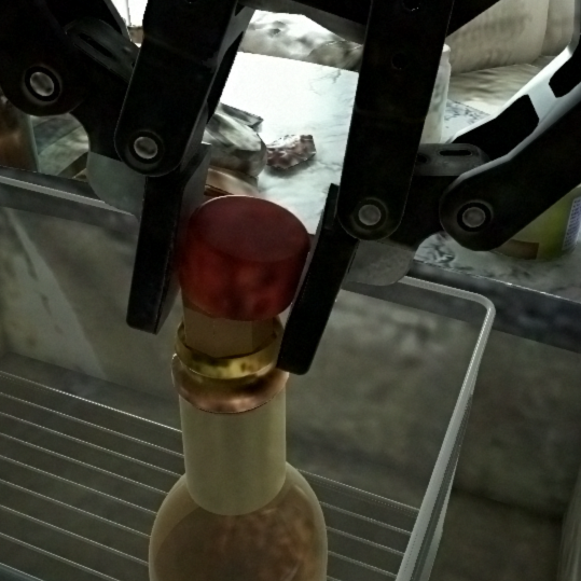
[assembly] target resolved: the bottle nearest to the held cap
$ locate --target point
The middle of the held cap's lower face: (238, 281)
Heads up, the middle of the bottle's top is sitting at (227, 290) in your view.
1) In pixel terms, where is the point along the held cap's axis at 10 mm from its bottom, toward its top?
(247, 242)
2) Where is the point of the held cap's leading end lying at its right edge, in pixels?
(296, 287)
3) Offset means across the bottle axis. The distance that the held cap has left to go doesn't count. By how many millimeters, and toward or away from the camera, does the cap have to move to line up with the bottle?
2.2 mm away from the camera.
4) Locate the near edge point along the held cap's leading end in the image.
(238, 321)
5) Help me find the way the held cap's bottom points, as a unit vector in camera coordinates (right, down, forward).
[-0.29, 0.81, 0.52]
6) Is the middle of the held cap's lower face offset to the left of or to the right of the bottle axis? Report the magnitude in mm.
Right, 2.3 mm
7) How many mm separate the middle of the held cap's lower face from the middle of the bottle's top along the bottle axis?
3.8 mm
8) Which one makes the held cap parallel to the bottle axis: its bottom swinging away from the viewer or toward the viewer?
Toward
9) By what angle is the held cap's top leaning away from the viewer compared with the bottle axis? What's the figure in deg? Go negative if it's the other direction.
-5
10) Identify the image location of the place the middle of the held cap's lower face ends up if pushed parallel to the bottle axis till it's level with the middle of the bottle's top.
(238, 296)
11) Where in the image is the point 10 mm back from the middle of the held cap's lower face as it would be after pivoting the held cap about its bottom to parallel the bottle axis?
(236, 239)
